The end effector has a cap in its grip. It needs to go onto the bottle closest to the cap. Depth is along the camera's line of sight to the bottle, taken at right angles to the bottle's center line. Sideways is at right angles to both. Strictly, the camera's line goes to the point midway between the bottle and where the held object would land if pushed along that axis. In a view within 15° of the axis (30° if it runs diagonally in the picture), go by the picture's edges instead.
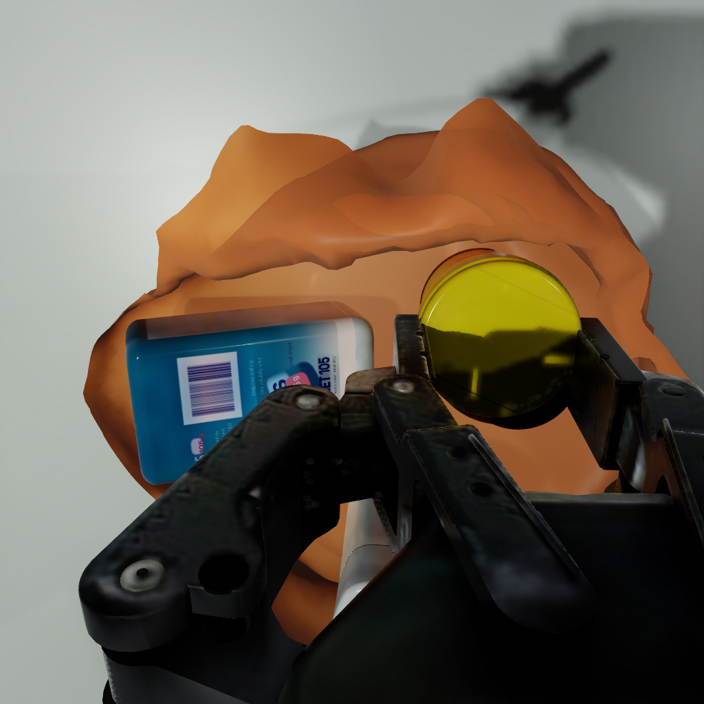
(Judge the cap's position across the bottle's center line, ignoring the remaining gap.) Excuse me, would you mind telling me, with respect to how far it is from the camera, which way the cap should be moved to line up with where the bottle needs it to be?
Farther from the camera
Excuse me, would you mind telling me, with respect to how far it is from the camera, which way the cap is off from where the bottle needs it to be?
Too near the camera
